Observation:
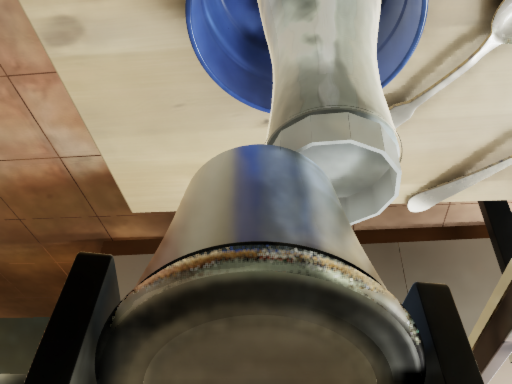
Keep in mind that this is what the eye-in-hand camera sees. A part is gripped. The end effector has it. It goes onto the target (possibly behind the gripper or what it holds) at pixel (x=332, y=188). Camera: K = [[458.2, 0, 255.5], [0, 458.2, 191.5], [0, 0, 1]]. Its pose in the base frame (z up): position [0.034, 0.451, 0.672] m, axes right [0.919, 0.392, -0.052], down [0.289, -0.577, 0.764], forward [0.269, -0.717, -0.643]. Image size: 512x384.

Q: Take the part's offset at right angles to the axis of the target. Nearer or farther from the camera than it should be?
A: nearer
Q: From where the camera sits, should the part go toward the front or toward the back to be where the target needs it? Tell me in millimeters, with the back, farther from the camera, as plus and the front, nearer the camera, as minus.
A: +2.6 mm
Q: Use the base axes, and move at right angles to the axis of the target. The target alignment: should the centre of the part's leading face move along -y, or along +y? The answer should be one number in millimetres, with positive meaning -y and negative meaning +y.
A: -8.4
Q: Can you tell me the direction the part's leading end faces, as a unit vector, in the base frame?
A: [0.09, -0.31, -0.95]
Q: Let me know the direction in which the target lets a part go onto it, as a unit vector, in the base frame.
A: [0.00, 0.00, -1.00]
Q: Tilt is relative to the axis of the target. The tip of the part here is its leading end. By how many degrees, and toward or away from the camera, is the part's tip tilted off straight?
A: 19 degrees, away from the camera.
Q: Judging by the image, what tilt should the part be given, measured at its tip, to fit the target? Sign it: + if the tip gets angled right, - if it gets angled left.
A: 4°
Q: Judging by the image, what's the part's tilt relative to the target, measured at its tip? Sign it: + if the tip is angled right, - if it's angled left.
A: -4°
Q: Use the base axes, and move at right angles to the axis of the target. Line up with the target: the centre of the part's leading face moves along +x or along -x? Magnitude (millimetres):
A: +x, 21.7 mm
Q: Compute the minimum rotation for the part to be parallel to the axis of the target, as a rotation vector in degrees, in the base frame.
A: [18, 5, 0]
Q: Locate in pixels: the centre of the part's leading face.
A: (260, 214)
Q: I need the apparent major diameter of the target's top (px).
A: 135 px
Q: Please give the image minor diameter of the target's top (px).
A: 86 px
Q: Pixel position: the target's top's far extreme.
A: (329, 227)
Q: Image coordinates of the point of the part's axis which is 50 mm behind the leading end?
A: (259, 342)
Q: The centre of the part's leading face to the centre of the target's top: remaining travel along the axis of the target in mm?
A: 12.6 mm
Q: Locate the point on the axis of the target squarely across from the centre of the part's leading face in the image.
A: (335, 219)
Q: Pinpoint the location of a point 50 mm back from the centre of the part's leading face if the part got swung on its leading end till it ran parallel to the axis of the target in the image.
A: (250, 379)
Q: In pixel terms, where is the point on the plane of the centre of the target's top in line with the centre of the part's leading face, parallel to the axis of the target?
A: (261, 183)
